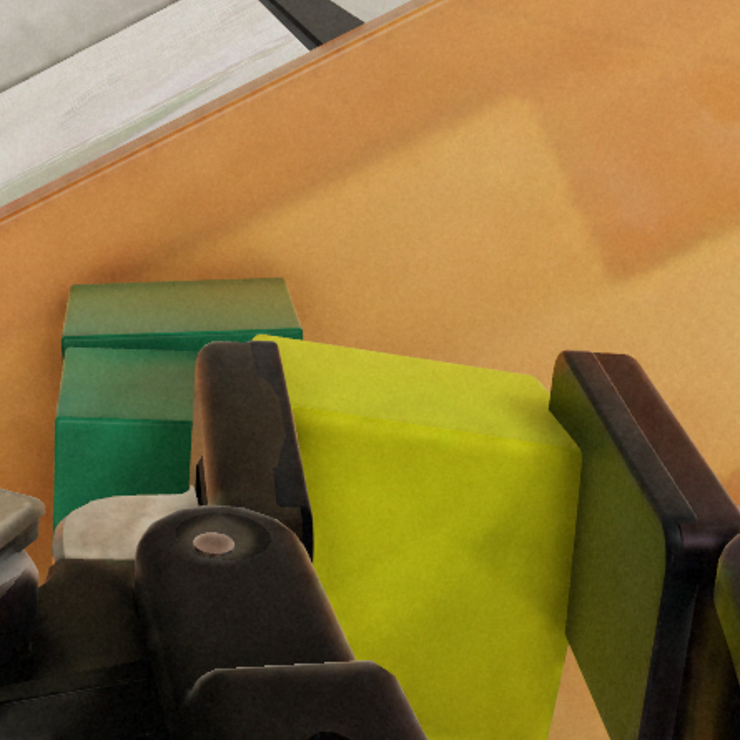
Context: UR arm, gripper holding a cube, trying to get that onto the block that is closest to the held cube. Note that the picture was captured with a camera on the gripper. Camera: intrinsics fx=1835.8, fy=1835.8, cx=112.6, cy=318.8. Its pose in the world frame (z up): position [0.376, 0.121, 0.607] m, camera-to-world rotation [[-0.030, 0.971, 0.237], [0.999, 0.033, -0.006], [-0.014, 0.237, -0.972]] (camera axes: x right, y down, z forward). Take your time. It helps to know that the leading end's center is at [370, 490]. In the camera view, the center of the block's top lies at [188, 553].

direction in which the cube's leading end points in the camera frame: [0.00, -0.23, 0.97]
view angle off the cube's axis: 20 deg
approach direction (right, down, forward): [0.01, -0.24, 0.97]
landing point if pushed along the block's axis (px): [360, 465]
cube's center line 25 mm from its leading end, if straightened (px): [404, 583]
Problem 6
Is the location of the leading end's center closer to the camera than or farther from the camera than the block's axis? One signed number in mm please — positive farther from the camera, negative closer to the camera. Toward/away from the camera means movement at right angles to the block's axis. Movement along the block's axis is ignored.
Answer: -5.8
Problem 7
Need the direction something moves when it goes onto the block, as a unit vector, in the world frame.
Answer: [0.00, 0.00, -1.00]
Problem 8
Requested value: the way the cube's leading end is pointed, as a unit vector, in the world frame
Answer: [0.01, -0.01, -1.00]
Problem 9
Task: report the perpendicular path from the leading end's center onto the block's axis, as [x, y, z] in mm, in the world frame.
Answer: [10.4, -17.7, 0.0]
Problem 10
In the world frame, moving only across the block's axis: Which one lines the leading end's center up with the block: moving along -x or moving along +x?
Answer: +x
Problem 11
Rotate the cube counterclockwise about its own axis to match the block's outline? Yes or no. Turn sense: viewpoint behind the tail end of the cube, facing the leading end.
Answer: yes
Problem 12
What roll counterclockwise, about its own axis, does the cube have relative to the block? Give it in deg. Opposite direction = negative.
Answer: -7
